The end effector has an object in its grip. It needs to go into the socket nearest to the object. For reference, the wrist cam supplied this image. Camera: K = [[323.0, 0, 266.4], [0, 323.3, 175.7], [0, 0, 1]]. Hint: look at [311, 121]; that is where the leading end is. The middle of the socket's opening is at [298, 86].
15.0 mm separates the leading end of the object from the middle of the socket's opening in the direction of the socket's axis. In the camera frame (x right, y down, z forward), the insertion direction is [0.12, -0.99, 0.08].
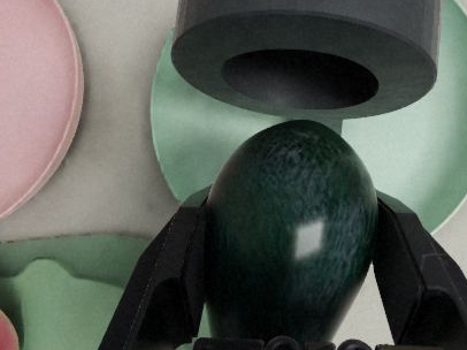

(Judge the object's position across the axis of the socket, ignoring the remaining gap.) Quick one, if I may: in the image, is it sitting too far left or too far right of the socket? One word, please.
right
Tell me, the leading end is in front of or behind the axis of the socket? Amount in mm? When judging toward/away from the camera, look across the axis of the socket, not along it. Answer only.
6 mm in front
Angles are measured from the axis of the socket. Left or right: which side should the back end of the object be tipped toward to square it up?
Right
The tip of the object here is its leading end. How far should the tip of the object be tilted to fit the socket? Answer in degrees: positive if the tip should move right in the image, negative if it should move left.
-6°
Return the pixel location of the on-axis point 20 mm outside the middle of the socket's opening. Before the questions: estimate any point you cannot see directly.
[292, 137]
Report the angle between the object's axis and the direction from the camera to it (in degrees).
75
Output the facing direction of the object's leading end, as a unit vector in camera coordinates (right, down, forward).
[0.22, -0.97, 0.08]
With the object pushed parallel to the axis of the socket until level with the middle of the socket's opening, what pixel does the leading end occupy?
[315, 80]
